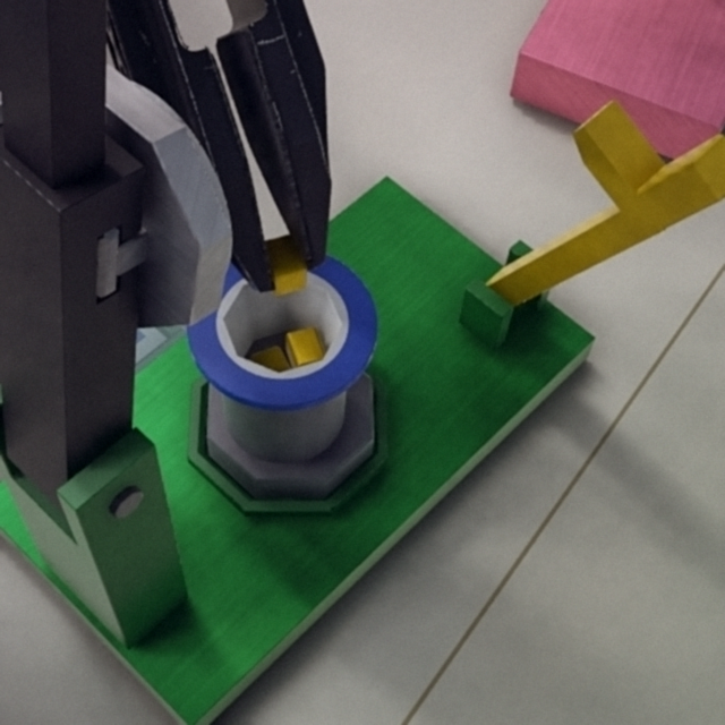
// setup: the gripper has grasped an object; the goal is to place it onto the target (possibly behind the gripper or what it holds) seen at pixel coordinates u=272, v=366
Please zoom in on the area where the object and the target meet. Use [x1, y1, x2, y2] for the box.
[160, 200, 380, 420]
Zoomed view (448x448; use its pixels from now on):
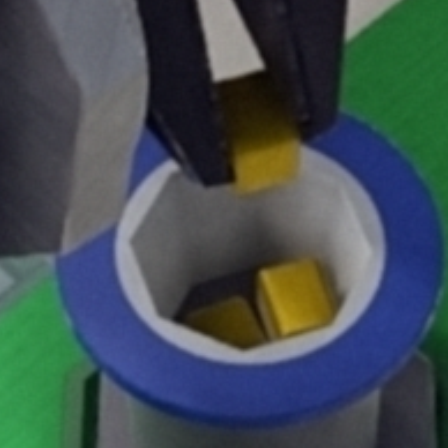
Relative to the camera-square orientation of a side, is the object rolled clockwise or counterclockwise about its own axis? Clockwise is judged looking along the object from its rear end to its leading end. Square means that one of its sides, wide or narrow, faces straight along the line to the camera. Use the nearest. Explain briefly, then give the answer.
Across its leading end, its midline runs from [217, 161] to [286, 142]
Square to the camera, that would run from [215, 152] to [288, 151]
So it's rolled about 18° counterclockwise
So: Counterclockwise
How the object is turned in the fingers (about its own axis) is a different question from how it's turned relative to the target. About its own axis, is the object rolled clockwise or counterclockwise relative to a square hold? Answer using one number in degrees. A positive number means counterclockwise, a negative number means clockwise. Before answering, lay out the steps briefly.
Across its leading end, its midline runs from [217, 161] to [286, 142]
Square in the fingers, that would run from [218, 164] to [284, 139]
So it's rolled about 7° clockwise
So: -7
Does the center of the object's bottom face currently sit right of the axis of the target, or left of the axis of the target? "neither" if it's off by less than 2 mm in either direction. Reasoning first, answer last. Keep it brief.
Leading end at [251, 151], target at [230, 337]
Gap along the axis ≈ 31.9 mm
Pushed straight on, it lands at [254, 302]
Its miss has a component of 25.5 px right
Scale that way ≈ 8.35 px/mm
Offset = 25.5 / 8.35 = 3.1 mm
So: Right
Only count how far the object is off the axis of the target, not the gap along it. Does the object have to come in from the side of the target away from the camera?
Yes
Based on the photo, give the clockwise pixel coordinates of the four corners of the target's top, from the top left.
[180, 313], [242, 289], [280, 362], [217, 386]
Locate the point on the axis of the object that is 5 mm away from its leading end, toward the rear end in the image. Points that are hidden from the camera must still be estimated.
[251, 125]
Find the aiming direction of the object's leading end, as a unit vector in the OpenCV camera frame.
[-0.05, 0.50, 0.86]
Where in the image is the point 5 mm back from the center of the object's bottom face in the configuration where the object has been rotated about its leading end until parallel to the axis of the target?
[251, 125]
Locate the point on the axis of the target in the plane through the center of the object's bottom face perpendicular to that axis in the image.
[224, 188]
